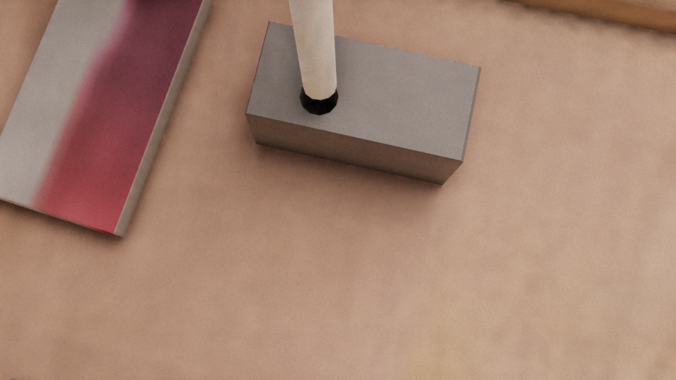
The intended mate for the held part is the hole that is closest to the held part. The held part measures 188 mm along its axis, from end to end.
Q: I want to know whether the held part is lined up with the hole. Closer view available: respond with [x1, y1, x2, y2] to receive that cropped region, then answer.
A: [230, 0, 400, 170]
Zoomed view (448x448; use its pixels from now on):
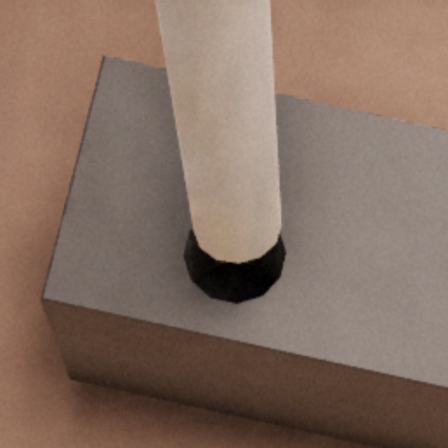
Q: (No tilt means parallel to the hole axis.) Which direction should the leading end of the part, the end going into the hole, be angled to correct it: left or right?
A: left
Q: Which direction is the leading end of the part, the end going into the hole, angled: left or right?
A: right
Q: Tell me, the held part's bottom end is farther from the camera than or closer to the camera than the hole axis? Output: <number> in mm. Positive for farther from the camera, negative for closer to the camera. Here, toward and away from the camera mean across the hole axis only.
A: 0.4
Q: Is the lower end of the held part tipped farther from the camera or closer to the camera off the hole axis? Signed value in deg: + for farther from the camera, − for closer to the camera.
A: -17.9
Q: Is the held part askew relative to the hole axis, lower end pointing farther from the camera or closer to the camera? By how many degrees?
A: closer, 17.9°
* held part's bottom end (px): (237, 227)
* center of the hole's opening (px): (234, 254)
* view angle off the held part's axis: 37.1°
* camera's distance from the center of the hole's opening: 18.5 cm
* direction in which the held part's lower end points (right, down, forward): [0.04, 0.47, 0.88]
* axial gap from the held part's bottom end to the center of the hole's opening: 6.9 mm
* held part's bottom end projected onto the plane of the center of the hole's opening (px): (237, 250)
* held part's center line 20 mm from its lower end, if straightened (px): (236, 151)
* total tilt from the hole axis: 18.2°
